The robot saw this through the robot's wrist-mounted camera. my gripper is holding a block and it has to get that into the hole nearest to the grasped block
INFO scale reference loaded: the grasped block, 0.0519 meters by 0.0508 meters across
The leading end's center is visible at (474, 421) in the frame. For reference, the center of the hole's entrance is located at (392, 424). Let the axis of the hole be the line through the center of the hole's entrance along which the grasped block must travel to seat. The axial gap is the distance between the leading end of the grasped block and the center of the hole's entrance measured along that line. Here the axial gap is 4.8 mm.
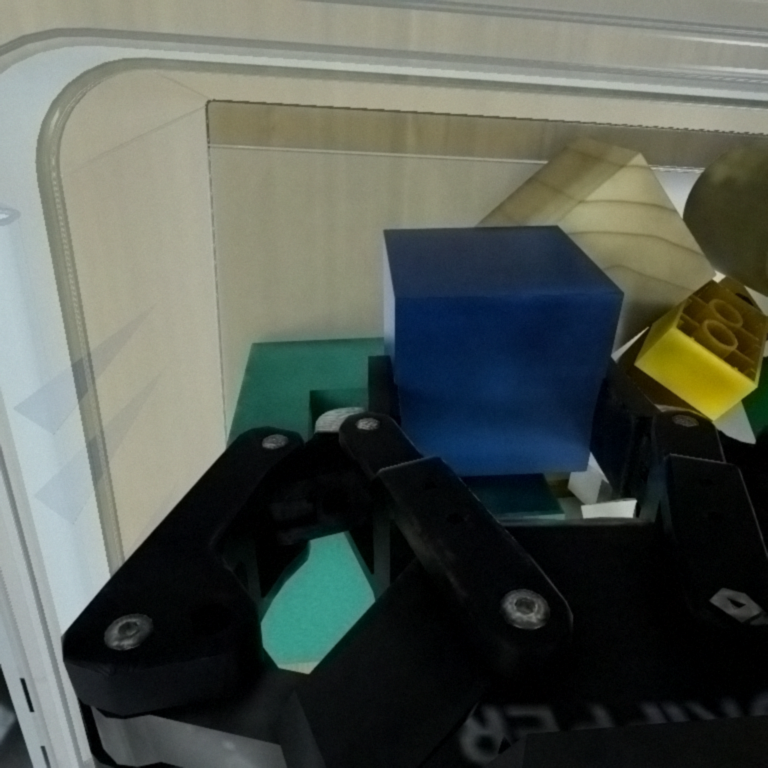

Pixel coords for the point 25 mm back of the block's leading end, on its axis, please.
(480, 348)
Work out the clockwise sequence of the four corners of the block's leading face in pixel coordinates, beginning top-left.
(384, 381), (536, 375), (586, 472), (394, 480)
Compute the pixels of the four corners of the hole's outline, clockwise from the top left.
(309, 390), (459, 382), (496, 467), (306, 479)
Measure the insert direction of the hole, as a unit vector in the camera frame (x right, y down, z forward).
[0.01, 0.89, 0.46]
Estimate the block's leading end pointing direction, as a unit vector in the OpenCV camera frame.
[0.01, 0.85, 0.52]
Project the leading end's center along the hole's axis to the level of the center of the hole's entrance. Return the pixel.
(473, 435)
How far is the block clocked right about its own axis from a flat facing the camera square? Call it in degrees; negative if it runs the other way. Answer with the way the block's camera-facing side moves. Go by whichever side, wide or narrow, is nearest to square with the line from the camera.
+13
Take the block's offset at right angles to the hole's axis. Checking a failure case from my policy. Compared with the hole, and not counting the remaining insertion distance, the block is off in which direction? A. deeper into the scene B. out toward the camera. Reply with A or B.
B
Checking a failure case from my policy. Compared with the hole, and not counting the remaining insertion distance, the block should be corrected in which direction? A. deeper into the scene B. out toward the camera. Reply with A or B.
A
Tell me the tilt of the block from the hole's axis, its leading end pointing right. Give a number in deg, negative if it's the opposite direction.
0
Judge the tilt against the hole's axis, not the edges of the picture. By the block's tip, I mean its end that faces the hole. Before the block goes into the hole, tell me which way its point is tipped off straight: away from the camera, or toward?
Away
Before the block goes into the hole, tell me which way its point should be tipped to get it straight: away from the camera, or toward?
Toward
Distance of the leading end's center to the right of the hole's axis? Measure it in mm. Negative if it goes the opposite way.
+25.1
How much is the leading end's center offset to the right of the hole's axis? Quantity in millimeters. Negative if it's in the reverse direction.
+25.1
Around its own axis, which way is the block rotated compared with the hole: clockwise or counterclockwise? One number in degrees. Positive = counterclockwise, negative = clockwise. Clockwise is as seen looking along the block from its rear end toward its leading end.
-2
